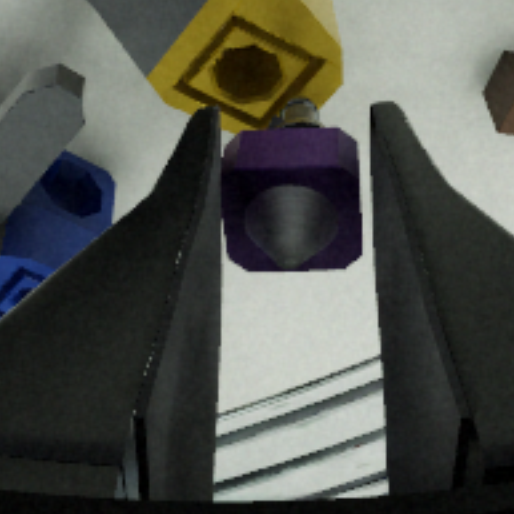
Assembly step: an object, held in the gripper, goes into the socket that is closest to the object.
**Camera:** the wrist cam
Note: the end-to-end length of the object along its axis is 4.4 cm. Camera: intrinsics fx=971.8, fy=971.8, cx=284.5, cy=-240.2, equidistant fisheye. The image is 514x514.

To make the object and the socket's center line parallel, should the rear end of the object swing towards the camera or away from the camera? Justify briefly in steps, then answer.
If it were straight, the object would be seen about 41° from end-on
It's seen about 32° from end-on
Its rear end leans 41 - 32 = 9° towards the camera, so its leading end points away from the camera
=> away
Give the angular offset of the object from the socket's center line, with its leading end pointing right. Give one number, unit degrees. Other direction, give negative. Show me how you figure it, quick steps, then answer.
Leading end at (299, 107)
30 mm back along its center line: (292, 206)
If it were straight, that would be at (316, 227)
The difference has a component of 21.4 px left
At about 6.44 px/mm, that's 21.4 / 6.44 = 3.3 mm
Its rear end leans asin(3.3 / 30) = 6° that way, so its leading end points right
=> 6
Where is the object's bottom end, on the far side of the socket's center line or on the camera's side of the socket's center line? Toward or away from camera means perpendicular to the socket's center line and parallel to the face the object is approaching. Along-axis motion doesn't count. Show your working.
Leading end at (299, 107), socket at (247, 75)
Gap along the axis ≈ 2.2 mm
Pushed straight in, it lands at (298, 99)
Its miss has a component of 29.5 px away from the camera
Scale that way ≈ 4.18 px/mm
Offset = 29.5 / 4.18 = 7.1 mm
=> far side
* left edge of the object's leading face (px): (282, 108)
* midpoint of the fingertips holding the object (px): (289, 185)
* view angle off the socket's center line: 39°
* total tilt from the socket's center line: 11°
